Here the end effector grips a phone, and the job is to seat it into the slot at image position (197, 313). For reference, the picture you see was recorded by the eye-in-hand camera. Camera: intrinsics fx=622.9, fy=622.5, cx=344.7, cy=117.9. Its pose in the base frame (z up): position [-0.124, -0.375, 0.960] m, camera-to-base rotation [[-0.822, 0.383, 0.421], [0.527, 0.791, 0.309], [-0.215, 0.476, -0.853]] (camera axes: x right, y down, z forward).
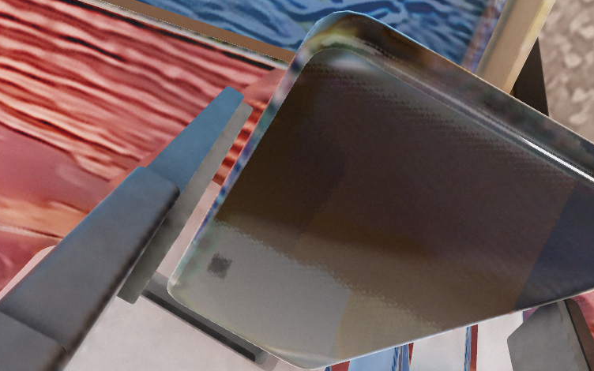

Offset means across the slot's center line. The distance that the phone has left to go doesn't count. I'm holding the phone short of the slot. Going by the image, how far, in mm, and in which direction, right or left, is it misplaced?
11.9 mm, right

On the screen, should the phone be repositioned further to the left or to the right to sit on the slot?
It should be repositioned further to the left.

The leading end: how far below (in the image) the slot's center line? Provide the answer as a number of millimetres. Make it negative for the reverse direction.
9.6

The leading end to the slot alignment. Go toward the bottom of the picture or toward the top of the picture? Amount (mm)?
Up, 9.6 mm

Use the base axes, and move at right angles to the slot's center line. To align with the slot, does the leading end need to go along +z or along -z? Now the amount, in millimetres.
-z, 4.1 mm

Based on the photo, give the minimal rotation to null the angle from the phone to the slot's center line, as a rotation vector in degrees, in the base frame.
[2, -3, 2]

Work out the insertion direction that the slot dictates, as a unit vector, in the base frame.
[0.86, 0.42, -0.28]

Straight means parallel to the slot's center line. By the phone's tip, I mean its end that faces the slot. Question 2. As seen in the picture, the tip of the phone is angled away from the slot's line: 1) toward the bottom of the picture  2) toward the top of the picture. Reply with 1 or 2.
2

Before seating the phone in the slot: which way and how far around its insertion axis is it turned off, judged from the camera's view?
counterclockwise 3°

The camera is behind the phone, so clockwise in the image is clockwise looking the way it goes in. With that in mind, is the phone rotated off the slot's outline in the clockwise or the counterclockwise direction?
It's rotated off in the counterclockwise direction.
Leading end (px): (240, 325)
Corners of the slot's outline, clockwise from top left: (133, 259), (273, 343), (262, 366), (118, 280)
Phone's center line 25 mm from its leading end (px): (261, 309)
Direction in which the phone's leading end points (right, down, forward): [-0.43, 0.47, 0.77]
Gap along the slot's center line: 22.0 mm
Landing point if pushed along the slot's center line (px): (223, 340)
